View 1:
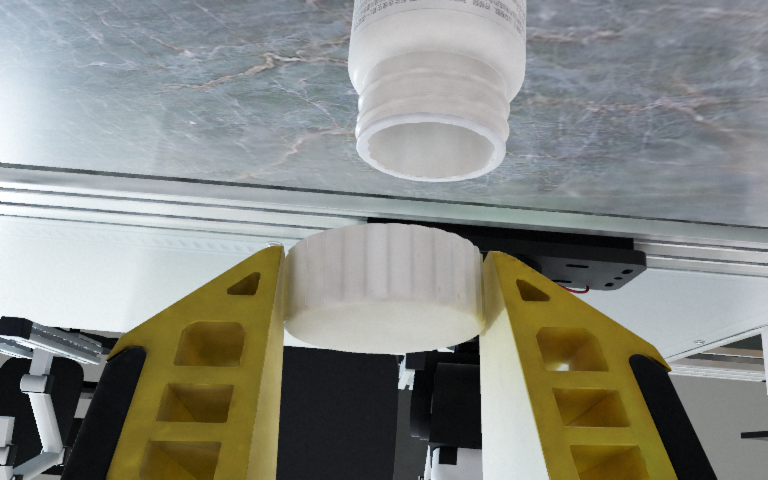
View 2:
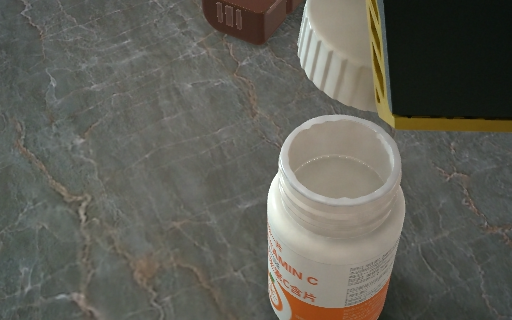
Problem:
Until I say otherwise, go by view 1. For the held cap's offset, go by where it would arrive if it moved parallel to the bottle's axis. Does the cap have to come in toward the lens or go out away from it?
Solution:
out
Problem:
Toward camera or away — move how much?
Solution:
9.0 mm away from the camera.
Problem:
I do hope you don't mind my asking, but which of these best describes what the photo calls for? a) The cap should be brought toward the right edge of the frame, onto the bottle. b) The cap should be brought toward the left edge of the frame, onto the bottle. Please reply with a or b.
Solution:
a
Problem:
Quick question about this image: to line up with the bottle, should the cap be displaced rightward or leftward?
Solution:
It should be displaced rightward.
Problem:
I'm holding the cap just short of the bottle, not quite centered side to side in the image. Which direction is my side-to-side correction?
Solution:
Rightward.
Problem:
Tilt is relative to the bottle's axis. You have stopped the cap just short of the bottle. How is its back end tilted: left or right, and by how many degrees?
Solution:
Right, 5°
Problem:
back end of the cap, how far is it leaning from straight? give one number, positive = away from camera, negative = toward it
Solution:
-5°
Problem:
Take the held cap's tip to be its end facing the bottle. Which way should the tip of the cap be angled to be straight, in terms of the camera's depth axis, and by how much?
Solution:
Toward the camera, 5°
